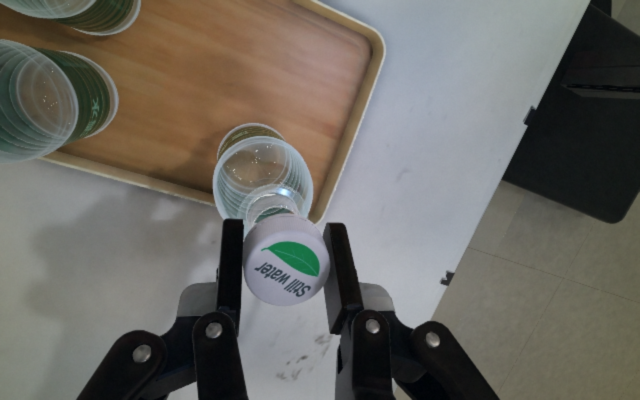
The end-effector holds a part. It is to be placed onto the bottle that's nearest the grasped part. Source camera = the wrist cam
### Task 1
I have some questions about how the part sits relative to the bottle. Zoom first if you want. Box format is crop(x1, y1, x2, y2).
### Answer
crop(210, 190, 340, 320)
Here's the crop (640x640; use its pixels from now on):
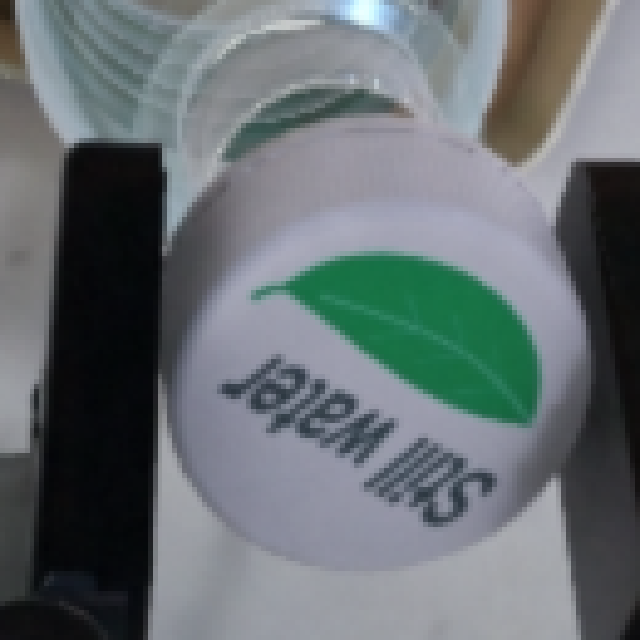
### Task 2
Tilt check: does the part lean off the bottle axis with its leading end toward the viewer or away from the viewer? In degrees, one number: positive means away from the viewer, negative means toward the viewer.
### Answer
-3
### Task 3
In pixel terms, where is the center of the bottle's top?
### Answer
(331, 199)
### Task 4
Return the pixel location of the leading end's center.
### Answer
(362, 299)
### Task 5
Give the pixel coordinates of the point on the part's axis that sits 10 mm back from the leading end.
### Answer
(377, 361)
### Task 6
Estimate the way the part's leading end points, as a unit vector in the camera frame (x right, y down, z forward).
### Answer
[-0.20, -0.35, 0.91]
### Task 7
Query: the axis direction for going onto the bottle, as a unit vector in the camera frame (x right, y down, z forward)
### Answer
[-0.22, -0.29, 0.93]
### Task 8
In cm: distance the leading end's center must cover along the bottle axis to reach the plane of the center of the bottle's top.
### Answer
2.18 cm
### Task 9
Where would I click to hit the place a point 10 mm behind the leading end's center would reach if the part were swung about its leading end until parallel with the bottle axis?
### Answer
(380, 354)
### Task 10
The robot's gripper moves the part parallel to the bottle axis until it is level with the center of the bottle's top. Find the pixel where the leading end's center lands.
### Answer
(330, 199)
